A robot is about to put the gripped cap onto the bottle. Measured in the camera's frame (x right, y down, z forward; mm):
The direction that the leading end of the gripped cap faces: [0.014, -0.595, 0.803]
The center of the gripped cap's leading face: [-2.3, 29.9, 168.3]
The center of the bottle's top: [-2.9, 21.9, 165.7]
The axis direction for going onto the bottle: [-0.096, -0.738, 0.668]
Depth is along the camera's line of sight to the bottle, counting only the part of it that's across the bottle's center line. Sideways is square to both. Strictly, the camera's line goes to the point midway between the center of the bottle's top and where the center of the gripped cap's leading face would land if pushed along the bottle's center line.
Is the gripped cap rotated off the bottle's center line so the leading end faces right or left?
Right

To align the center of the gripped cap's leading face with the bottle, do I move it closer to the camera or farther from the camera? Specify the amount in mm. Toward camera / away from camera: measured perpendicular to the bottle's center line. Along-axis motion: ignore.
Closer, 7.3 mm

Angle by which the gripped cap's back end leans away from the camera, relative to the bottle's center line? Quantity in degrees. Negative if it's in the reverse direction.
-12
